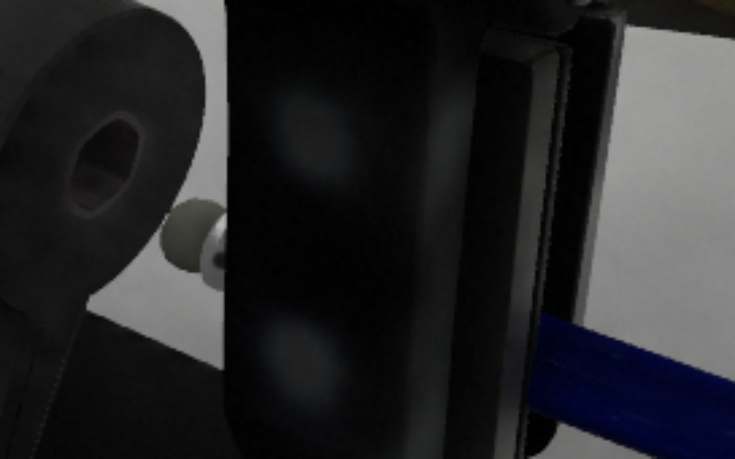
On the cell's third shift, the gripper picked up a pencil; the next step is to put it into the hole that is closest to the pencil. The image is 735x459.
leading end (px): (169,225)
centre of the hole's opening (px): (105,164)
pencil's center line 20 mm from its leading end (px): (380,303)
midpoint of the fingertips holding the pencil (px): (404,445)
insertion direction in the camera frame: [-0.90, -0.36, 0.24]
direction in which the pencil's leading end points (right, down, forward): [-0.92, -0.28, 0.28]
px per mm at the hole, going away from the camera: 6.6
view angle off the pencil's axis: 59°
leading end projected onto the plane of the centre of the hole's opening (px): (106,195)
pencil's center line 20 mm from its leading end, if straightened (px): (376,321)
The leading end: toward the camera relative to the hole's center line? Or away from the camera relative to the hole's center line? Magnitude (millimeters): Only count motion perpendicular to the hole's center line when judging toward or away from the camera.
2 mm away
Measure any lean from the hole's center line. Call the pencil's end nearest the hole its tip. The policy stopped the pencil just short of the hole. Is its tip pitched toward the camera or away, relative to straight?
Its tip is pitched away from the camera.
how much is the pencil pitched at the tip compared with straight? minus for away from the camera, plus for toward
-3°
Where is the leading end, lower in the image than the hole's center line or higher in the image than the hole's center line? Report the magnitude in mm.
2 mm lower
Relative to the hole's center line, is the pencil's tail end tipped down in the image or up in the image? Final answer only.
up
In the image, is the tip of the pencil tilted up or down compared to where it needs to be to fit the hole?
down
